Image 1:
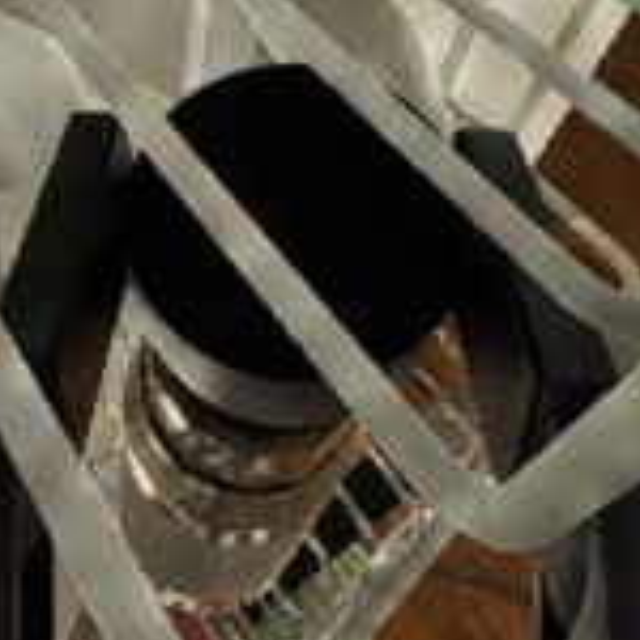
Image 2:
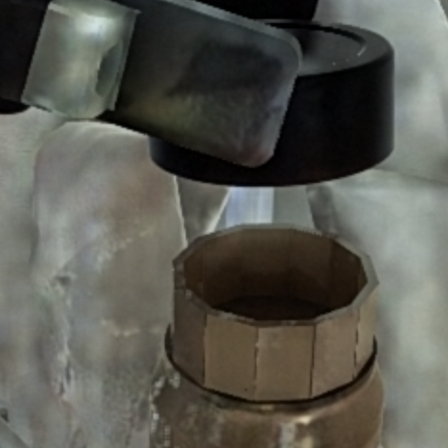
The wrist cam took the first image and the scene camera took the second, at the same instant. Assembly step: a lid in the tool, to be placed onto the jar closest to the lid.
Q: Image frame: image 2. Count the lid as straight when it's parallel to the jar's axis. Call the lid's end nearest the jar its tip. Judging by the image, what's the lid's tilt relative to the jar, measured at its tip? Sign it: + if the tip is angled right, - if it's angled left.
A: 5°
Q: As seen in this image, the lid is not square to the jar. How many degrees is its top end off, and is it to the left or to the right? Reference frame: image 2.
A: 5 degrees, to the left
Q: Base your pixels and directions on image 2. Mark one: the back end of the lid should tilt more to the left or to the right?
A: right
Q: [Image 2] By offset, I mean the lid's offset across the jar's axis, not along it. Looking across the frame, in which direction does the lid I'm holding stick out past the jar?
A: To the left.
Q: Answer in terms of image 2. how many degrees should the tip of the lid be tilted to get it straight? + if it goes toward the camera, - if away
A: -7°
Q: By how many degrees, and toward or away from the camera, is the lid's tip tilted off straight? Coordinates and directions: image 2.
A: 7 degrees, toward the camera.
